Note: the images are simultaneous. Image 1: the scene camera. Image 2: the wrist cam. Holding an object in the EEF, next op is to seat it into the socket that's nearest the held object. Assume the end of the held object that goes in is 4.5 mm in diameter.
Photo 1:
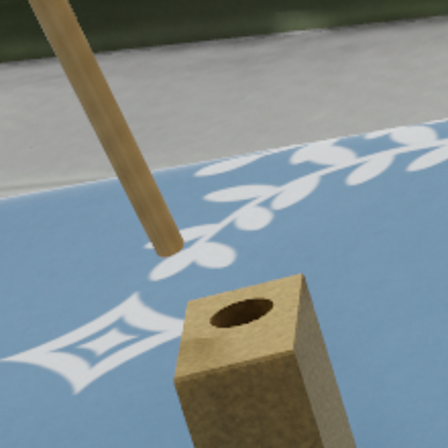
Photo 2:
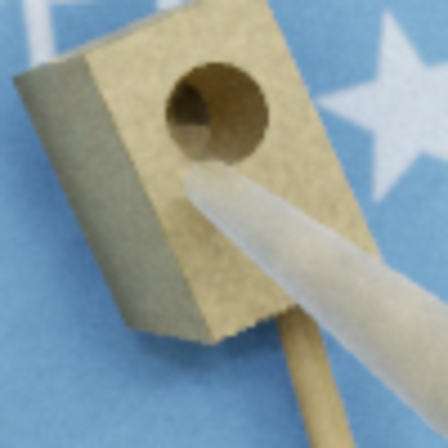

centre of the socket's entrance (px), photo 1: (241, 312)
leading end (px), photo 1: (172, 251)
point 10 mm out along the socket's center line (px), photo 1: (221, 248)
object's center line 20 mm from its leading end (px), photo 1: (111, 128)
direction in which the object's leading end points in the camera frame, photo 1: [0.41, 0.83, 0.37]
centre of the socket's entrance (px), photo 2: (217, 114)
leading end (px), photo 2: (209, 184)
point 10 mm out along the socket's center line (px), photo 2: (245, 110)
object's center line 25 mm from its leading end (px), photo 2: (254, 218)
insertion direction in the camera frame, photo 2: [-0.33, 0.01, 0.94]
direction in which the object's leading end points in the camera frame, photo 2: [-0.24, -0.11, 0.97]
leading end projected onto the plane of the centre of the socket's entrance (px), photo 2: (176, 186)
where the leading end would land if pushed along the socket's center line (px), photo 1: (198, 334)
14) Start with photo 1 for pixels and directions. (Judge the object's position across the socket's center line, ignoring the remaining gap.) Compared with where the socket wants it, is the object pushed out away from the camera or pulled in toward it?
Pulled in
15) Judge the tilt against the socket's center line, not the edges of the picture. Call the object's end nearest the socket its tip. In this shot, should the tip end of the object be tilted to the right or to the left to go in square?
It should be tilted to the left.
